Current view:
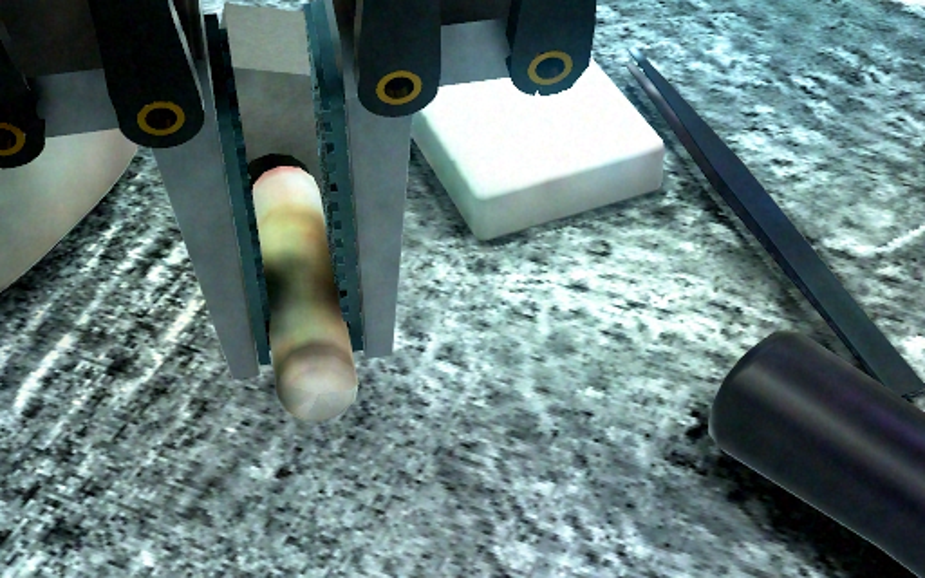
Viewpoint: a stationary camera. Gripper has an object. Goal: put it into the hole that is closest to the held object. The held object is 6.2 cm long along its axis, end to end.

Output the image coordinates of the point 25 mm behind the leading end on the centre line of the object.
(297, 264)

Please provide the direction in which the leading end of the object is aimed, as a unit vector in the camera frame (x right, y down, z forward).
[-0.18, -0.56, 0.81]

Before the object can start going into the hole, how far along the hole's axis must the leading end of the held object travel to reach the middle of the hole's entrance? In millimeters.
4.0 mm

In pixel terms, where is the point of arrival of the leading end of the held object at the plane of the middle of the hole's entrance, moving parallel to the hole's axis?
(282, 179)

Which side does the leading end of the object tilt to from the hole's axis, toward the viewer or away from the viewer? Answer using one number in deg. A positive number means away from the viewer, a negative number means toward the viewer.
7

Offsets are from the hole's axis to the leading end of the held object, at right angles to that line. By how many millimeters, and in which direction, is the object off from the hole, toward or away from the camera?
0.8 mm toward the camera

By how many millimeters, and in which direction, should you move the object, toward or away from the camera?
0.8 mm away from the camera
